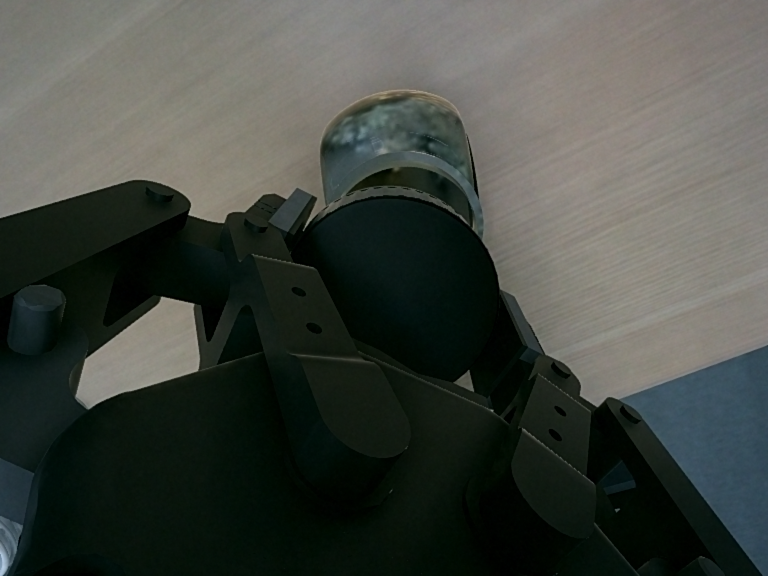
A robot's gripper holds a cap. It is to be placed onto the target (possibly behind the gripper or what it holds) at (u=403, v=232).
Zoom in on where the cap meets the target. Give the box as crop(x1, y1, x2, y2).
crop(200, 70, 520, 390)
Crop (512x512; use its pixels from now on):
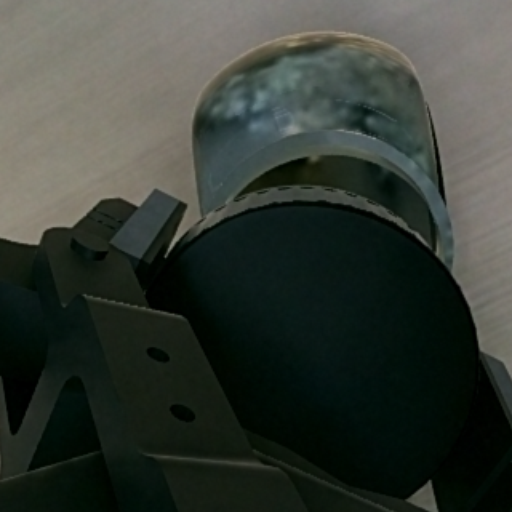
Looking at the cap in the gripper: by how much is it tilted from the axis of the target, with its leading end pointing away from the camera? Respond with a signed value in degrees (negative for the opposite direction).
9.0
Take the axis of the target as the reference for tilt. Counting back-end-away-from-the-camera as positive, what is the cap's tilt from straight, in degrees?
-9.0 degrees
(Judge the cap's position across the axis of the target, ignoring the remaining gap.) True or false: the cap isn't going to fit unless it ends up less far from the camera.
True
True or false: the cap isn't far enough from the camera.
False
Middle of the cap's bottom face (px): (300, 345)
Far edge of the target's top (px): (330, 371)
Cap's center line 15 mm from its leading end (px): (303, 371)
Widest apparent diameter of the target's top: 256 px
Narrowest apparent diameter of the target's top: 240 px
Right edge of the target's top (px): (454, 254)
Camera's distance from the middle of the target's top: 17.7 cm
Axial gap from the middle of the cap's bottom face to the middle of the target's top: 36.3 mm
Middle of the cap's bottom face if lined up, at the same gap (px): (332, 326)
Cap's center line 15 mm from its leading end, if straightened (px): (300, 383)
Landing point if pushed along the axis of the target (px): (299, 277)
